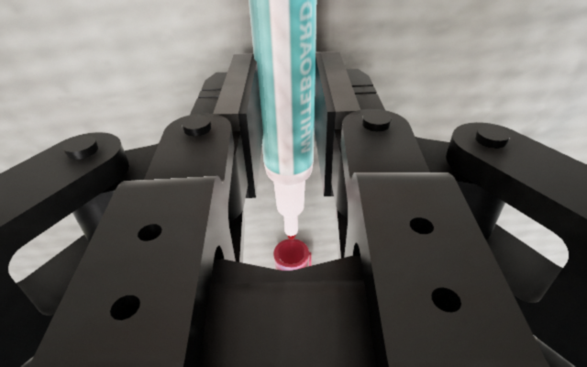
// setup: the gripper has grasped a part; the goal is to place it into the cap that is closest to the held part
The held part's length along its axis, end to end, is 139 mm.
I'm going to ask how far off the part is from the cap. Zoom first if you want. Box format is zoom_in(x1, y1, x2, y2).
zoom_in(240, 180, 370, 310)
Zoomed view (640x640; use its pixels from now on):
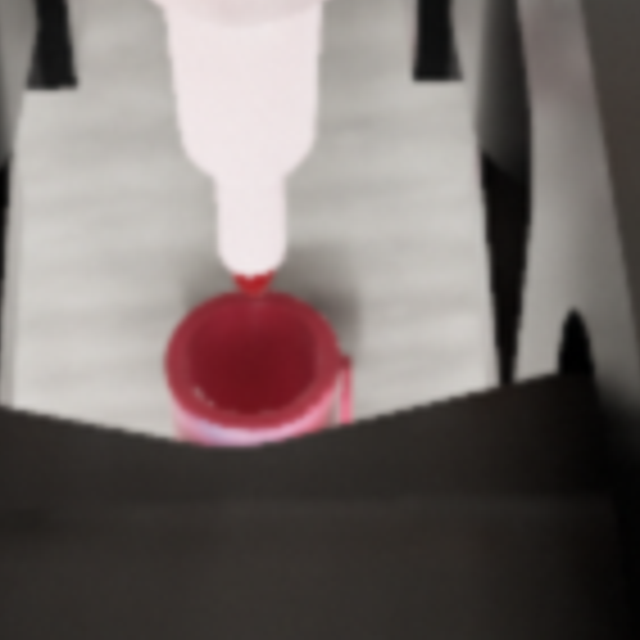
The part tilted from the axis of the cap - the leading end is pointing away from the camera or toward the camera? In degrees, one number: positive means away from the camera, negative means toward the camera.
0
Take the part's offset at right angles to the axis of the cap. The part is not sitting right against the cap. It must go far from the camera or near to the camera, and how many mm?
Far from the camera, by 1.7 mm.
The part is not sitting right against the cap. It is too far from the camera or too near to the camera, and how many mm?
Too near to the camera, by 1.7 mm.
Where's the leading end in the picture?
(253, 287)
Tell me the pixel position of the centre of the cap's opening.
(252, 356)
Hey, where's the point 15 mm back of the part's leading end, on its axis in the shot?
(249, 166)
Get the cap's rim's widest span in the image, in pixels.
132
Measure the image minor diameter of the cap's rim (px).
107
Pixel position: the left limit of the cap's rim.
(185, 359)
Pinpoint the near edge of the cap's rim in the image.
(255, 411)
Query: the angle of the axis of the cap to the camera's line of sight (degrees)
36
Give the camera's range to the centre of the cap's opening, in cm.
16.1 cm
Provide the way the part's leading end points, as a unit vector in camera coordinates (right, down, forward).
[0.02, 0.73, 0.69]
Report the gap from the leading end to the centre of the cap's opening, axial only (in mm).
11.7
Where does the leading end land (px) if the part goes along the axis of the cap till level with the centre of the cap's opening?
(258, 371)
